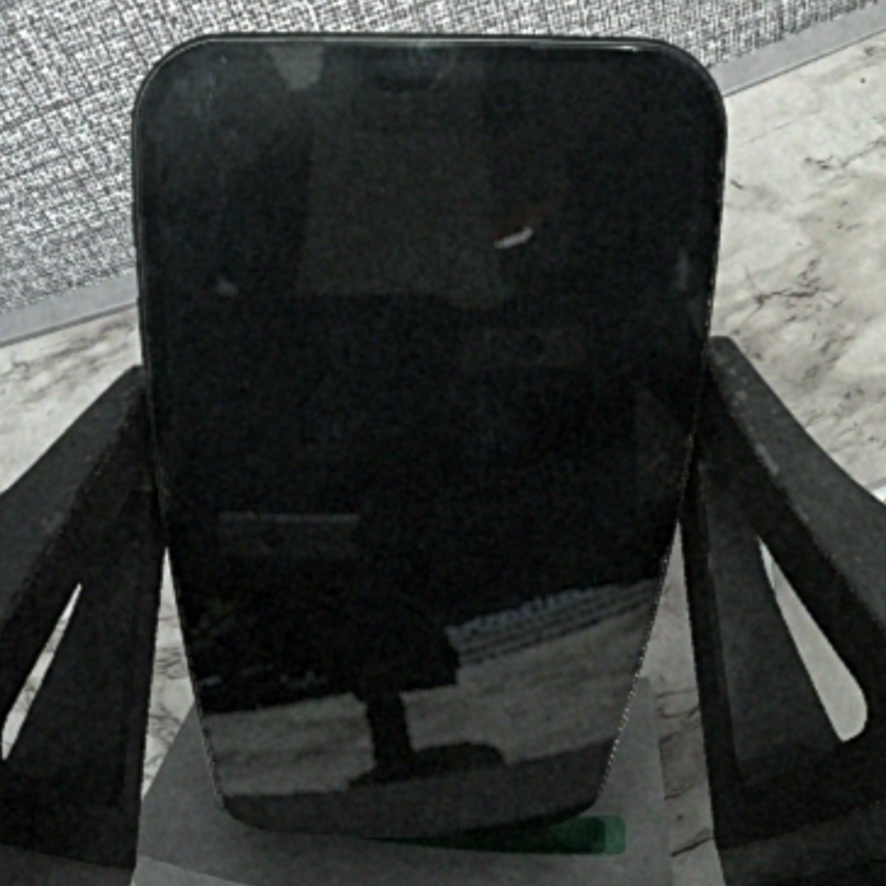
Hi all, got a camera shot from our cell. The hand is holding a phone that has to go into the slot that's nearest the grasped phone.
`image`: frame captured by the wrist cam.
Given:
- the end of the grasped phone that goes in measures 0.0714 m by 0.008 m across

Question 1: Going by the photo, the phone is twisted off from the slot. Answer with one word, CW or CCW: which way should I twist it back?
CW
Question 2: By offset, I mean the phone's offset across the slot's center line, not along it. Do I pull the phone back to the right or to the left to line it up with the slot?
right
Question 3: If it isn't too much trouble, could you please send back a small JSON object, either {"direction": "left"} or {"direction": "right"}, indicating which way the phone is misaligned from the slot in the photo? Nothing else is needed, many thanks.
{"direction": "left"}
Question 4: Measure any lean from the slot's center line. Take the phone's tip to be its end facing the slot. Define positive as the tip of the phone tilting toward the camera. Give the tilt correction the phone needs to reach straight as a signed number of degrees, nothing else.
-3
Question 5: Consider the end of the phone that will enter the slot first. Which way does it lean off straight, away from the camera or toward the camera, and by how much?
Toward the camera, 3°
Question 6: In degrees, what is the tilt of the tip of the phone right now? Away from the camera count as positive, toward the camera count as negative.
-3°
